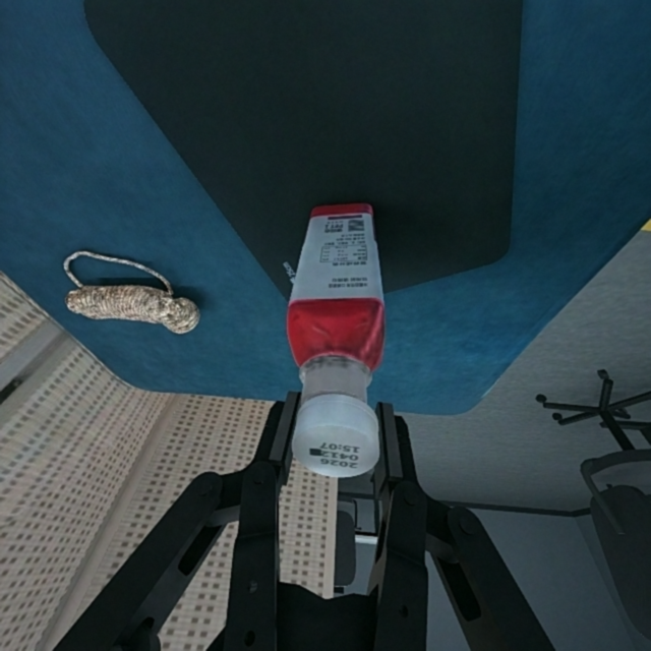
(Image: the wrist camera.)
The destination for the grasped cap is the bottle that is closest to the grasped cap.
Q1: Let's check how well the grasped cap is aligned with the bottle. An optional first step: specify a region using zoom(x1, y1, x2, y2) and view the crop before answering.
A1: zoom(280, 340, 420, 480)
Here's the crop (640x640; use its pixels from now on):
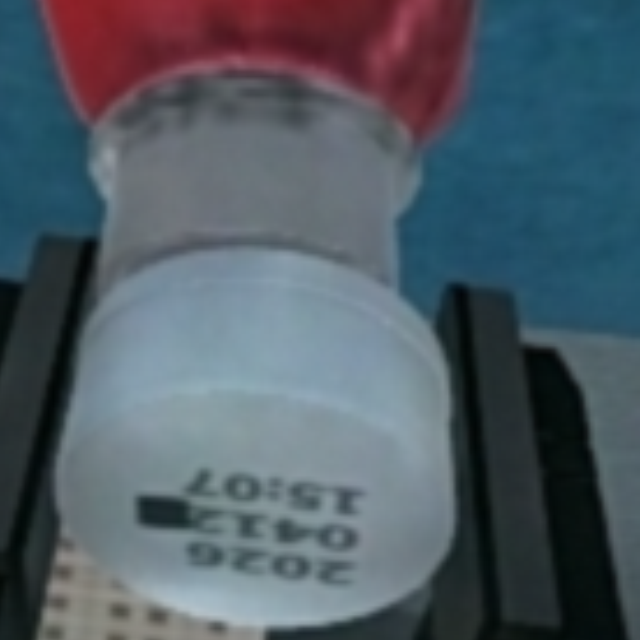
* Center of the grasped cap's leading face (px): (261, 376)
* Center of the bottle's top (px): (246, 305)
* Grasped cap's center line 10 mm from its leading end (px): (255, 458)
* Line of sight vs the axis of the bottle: 65 deg
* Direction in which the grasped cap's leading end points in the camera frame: [0.10, -0.53, 0.84]
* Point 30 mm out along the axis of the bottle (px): (228, 606)
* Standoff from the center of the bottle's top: 6.8 mm
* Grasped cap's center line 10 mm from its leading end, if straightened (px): (256, 471)
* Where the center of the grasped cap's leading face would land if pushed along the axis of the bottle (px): (264, 316)

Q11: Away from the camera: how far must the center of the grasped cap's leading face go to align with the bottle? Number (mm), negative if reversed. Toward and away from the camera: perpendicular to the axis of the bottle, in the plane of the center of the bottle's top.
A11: -2.5

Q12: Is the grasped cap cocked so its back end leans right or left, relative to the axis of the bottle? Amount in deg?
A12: 1 deg left

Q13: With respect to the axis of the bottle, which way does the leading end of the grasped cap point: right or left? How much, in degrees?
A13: 1 deg right

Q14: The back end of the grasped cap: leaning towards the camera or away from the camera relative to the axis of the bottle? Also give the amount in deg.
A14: 15 deg towards

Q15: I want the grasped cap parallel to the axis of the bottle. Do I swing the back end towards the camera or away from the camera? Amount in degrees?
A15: 15 deg away
